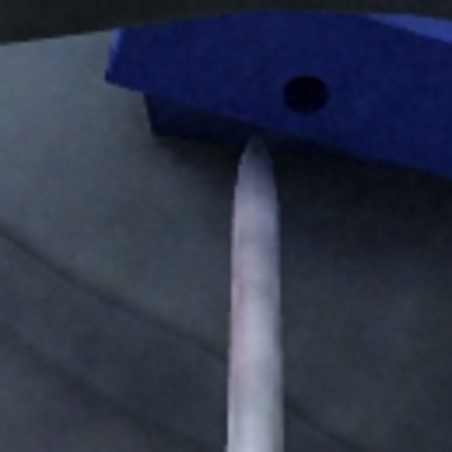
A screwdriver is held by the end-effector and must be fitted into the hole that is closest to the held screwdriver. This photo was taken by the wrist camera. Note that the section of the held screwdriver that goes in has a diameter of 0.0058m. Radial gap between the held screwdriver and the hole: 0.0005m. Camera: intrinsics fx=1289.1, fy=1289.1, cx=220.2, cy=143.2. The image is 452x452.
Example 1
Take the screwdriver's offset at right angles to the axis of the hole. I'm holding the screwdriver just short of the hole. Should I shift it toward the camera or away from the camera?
I should shift it toward the camera.

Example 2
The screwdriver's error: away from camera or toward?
Away from the camera.

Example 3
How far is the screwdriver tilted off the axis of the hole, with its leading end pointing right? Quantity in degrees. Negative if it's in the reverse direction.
-0.6

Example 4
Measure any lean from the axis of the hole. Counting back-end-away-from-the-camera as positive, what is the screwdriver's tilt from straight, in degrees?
-3.6 degrees
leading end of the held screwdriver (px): (255, 139)
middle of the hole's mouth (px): (305, 94)
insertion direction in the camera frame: [0.03, -0.59, 0.81]
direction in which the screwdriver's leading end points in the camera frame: [0.02, -0.54, 0.84]
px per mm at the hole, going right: 6.9
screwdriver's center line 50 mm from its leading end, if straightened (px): (254, 406)
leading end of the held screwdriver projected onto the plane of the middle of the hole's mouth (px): (256, 109)
